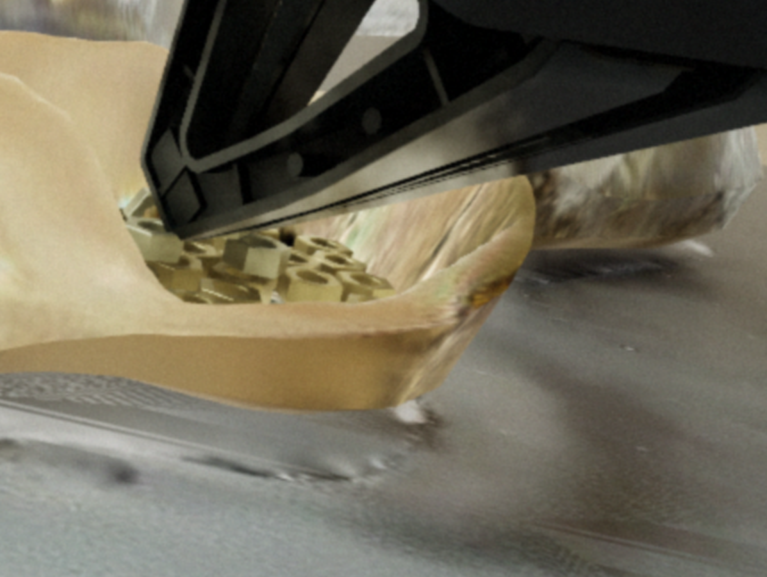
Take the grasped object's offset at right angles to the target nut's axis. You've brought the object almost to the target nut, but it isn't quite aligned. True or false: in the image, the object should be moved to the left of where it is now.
False
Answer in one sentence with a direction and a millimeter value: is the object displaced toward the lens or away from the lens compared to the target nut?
It is displaced 9.0 mm away from the lens.
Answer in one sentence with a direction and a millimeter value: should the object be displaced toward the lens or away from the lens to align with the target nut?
It should be displaced 9.0 mm toward the lens.
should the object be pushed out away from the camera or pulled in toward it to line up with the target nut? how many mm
pulled in toward the camera, 9.0 mm
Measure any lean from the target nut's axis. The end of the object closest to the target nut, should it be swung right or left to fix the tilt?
It should be swung left.
